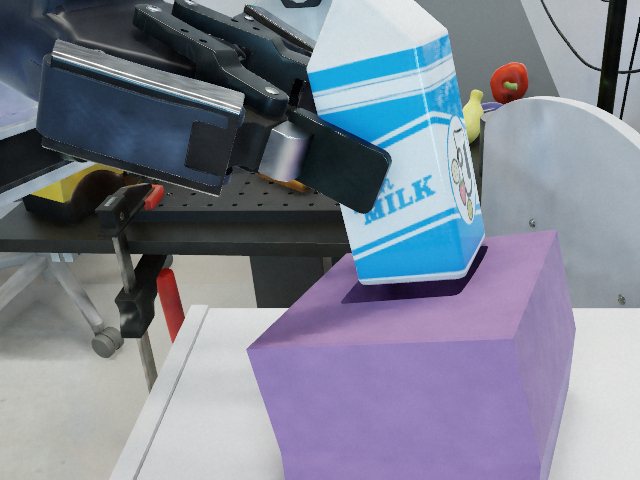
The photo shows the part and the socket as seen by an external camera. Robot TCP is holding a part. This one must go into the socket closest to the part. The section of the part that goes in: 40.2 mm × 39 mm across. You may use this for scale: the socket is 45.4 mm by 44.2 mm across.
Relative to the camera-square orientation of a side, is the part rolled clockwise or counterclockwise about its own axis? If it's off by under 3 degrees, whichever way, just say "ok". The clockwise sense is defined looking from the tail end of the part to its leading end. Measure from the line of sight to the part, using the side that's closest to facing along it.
clockwise
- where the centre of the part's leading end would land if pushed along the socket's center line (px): (426,266)

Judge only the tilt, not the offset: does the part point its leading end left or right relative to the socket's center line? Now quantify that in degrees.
1.8 degrees left

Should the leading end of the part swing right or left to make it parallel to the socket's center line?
right
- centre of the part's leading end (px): (424,262)
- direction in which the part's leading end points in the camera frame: [0.24, 0.93, 0.29]

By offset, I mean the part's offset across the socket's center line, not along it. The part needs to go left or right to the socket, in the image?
Left

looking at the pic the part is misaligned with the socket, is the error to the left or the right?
to the right
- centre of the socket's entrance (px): (416,273)
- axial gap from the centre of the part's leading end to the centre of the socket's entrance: 1.9 mm
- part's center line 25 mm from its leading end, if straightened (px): (408,197)

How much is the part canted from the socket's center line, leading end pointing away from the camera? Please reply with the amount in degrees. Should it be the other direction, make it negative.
1.4
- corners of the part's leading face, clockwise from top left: (391,247), (486,238), (465,280), (359,287)
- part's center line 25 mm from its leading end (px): (410,197)
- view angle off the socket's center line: 69.9 degrees

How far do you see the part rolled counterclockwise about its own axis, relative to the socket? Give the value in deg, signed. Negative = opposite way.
2.4

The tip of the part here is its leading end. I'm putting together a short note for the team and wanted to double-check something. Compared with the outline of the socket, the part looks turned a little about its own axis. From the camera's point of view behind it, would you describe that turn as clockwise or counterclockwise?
Counterclockwise

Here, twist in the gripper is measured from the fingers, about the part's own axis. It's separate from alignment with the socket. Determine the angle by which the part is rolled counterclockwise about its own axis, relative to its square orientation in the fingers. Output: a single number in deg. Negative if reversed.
-0.7

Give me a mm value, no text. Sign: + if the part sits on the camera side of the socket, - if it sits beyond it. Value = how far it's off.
-4.6
